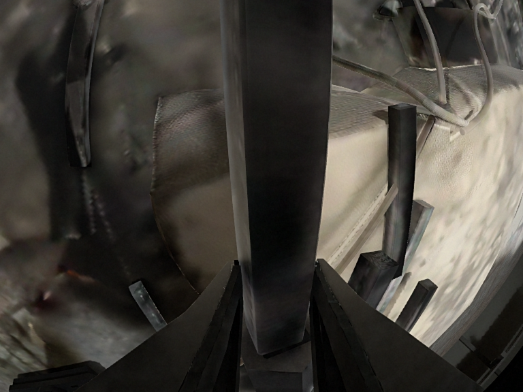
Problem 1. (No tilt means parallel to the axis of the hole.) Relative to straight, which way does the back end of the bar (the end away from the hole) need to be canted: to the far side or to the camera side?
Far side
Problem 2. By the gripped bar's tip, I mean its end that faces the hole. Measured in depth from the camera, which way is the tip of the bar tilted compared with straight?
Away from the camera
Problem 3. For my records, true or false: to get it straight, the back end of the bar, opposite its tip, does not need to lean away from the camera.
False
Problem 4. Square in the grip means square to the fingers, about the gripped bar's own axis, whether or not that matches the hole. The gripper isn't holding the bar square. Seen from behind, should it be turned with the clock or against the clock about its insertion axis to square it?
It should be turned with the clock.
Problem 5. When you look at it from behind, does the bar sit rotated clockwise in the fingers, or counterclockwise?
counterclockwise
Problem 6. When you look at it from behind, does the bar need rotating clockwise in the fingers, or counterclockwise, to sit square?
clockwise
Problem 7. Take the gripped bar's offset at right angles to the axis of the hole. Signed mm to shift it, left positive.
-2.7 mm
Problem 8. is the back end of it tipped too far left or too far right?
right
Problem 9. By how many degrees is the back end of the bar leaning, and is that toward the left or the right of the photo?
6°, toward the right.
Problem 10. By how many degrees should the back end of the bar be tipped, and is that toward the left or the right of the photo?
6°, toward the left.
